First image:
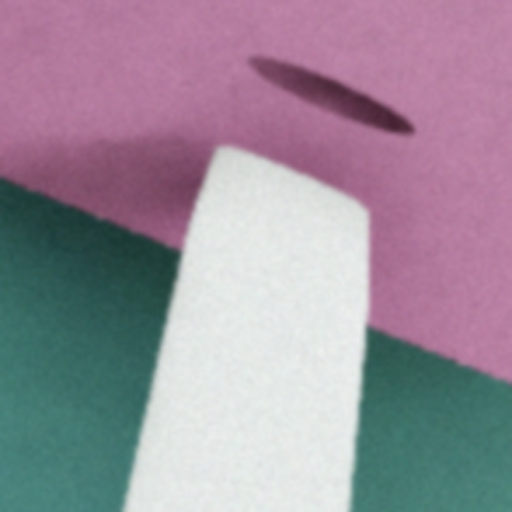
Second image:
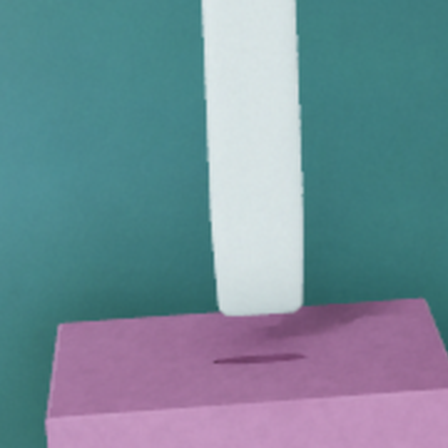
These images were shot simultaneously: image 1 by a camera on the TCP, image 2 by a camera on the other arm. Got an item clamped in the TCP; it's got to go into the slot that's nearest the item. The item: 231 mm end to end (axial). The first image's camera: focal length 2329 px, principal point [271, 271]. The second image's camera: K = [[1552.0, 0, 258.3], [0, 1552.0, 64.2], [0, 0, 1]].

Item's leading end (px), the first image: [293, 174]
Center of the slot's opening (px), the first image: [331, 95]
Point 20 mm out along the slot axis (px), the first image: [320, 180]
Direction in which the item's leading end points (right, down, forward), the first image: [0.07, -0.44, 0.89]
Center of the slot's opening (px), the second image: [260, 359]
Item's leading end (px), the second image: [261, 313]
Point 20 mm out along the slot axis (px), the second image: [255, 265]
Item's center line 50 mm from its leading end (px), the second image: [250, 75]
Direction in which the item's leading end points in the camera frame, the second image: [0.04, 0.95, 0.30]
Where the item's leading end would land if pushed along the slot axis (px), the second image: [262, 343]
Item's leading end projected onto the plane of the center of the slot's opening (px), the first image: [297, 147]
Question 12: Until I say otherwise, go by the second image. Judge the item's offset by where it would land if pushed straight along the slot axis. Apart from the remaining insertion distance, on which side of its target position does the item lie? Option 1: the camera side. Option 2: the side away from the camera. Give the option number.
2
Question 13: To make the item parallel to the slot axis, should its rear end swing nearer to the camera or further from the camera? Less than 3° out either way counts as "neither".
neither
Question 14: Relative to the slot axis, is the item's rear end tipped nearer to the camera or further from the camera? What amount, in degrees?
Nearer, 1°
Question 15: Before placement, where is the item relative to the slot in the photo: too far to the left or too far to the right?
It's too far to the right.
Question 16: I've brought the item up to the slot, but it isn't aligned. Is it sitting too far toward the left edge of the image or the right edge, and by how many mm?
The right edge, 1 mm
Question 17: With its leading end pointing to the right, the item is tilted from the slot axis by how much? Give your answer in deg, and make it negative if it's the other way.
0
